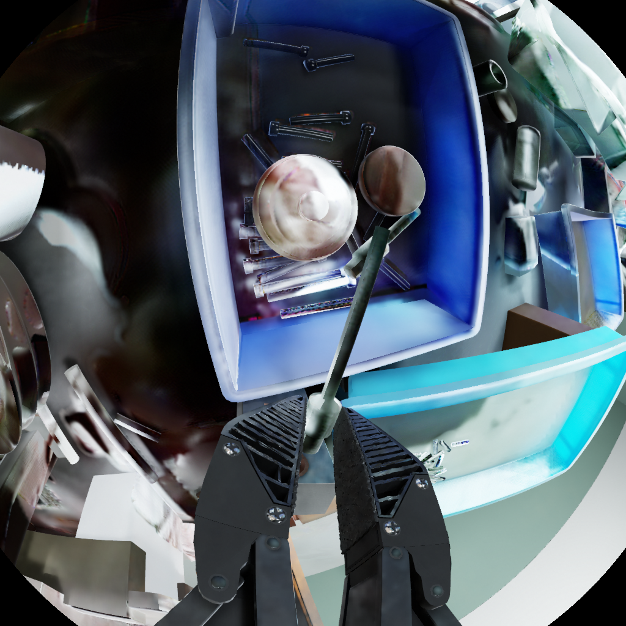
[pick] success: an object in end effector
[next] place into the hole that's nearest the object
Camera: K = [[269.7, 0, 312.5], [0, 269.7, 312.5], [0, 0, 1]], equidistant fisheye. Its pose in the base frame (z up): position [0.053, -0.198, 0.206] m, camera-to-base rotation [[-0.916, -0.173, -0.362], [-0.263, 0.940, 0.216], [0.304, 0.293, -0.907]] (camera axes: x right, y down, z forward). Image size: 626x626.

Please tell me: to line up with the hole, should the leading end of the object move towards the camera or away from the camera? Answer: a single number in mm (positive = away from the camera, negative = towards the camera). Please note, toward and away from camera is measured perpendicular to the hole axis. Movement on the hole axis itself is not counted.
-7.7
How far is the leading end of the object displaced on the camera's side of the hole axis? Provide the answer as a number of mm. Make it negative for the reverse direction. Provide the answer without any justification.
-7.7
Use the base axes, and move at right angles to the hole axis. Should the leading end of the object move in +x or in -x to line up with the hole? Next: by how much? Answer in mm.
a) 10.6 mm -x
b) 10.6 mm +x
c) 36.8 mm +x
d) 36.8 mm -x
b
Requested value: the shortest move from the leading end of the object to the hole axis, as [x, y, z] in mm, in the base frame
[10.6, 0.0, 3.1]
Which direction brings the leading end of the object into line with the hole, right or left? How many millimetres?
7.9 mm left
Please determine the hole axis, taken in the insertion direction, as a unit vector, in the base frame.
[0.00, 1.00, 0.00]
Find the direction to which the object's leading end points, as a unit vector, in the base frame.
[0.00, 1.00, -0.03]
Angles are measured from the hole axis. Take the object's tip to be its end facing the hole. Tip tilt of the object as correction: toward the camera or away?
As correction, the tip should be tilted 2° toward the camera.
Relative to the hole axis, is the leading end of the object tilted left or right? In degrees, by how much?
1° left
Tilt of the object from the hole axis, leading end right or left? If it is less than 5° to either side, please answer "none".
none
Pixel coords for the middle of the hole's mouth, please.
(286, 461)
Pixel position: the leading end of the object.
(308, 446)
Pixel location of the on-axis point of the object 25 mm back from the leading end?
(322, 410)
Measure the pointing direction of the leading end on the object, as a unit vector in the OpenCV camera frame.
[-0.27, 0.93, 0.25]
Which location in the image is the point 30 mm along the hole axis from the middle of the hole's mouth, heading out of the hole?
(301, 417)
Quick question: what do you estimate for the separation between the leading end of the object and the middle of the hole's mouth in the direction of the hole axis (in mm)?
8.0
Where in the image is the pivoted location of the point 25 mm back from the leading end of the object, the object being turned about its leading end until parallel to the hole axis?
(321, 409)
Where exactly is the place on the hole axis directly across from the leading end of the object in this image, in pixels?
(290, 451)
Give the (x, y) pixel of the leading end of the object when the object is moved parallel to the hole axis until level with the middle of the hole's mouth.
(304, 457)
